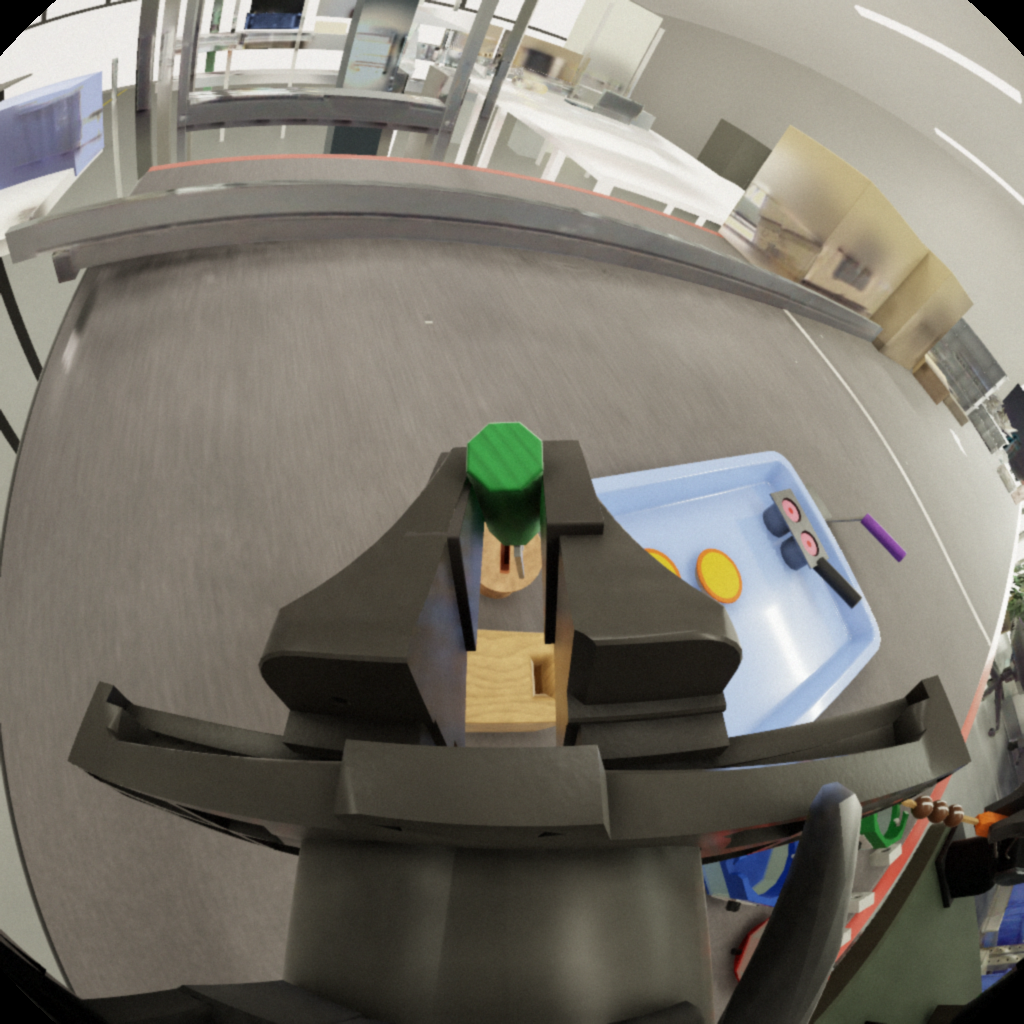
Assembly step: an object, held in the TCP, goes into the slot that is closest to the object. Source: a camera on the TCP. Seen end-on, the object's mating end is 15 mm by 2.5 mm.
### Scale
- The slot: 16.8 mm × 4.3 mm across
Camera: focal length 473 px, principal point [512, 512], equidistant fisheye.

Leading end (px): [521, 562]
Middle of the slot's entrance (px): [505, 554]
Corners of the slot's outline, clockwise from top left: [501, 538], [509, 538], [508, 570], [500, 570]
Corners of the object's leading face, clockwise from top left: [518, 546], [523, 546], [524, 578], [518, 578]
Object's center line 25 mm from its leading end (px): [519, 551]
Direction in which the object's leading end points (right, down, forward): [0.05, 0.28, 0.96]
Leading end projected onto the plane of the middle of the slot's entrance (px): [522, 557]
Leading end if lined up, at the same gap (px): [502, 558]
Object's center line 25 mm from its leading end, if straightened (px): [520, 567]
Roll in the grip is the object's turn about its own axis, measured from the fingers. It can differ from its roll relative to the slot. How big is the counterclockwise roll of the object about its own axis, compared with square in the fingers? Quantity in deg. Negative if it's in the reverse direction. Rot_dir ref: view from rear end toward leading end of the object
0
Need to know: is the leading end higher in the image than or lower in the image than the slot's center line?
Lower
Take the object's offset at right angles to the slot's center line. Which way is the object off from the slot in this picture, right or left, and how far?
Right, 9 mm
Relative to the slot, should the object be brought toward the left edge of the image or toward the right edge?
It should be brought toward the left edge.
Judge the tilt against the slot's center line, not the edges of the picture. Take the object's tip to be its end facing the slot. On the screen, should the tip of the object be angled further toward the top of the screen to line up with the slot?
Yes
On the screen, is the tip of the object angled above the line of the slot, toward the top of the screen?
No
